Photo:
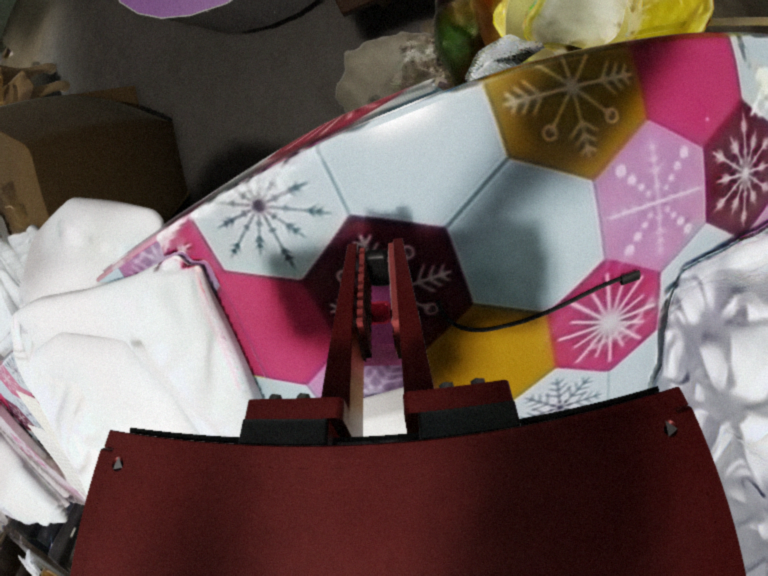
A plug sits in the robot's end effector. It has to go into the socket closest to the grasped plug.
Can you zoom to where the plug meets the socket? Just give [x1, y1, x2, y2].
[350, 240, 450, 340]
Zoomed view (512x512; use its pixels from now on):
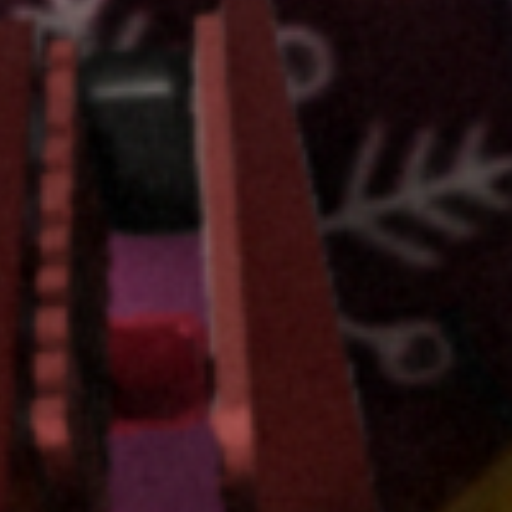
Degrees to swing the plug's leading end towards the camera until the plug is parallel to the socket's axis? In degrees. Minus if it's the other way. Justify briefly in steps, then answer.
Leading end at x=161, y=220
10 mm back along its center line: x=146, y=142
If it were straight, that would be at x=134, y=151
The difference has a component of 3.9 px away from the camera
At about 9.29 px/mm, that's 3.9 / 9.29 = 0.4 mm
Its rear end leans asin(0.4 / 10) = 2° that way, so its leading end points towards the camera
Answer: -2
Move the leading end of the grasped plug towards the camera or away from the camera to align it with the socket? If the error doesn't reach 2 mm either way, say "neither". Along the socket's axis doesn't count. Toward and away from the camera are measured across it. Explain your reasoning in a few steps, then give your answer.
Leading end at x=161, y=220, socket at x=130, y=372
Gap along the axis ≈ 19.7 mm
Pushed straight in, it lands at x=207, y=337
Its miss has a component of 1.5 px away from the camera
Scale that way ≈ 8.73 px/mm
Offset = 1.5 / 8.73 = 0.2 mm
Answer: neither
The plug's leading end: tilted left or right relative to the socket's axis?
Left
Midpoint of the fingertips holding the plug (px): x=145, y=118
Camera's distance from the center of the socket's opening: 17.2 cm
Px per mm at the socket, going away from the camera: 8.7
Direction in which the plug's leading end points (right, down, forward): [0.12, 0.63, 0.77]
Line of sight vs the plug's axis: 41°
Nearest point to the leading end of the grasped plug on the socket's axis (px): x=76, y=259
